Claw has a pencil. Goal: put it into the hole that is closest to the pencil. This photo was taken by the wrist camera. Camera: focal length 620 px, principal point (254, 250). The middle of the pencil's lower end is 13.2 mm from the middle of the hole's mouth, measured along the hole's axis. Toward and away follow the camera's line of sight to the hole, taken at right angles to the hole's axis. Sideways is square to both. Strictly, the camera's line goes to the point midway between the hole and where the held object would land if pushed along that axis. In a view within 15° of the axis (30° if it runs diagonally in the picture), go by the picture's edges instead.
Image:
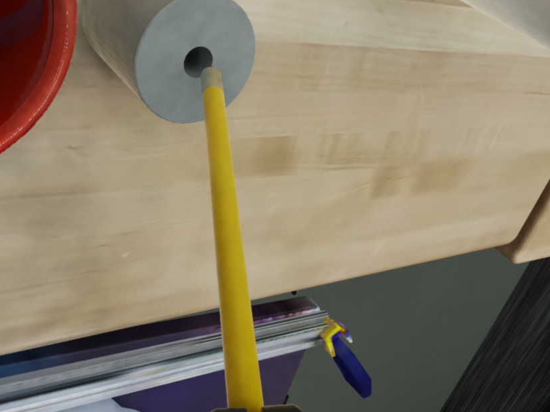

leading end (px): (210, 73)
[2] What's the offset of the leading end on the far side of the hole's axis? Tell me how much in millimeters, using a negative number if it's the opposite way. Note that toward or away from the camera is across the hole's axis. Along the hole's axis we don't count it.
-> -2.7
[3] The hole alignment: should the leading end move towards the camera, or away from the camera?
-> away
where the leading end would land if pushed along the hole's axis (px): (193, 58)
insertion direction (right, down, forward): [-0.52, -0.58, 0.63]
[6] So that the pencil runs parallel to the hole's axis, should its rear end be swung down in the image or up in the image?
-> up
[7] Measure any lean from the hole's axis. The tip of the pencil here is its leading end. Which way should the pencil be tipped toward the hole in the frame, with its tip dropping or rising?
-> dropping
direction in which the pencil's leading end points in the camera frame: [-0.10, -0.70, 0.70]
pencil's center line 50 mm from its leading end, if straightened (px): (290, 141)
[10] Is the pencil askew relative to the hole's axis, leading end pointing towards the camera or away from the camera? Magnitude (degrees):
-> away, 16 degrees
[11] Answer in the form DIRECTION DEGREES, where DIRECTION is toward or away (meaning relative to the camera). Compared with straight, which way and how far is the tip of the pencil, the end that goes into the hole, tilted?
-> away 16
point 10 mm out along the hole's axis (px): (211, 73)
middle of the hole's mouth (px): (198, 62)
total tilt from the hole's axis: 25 degrees
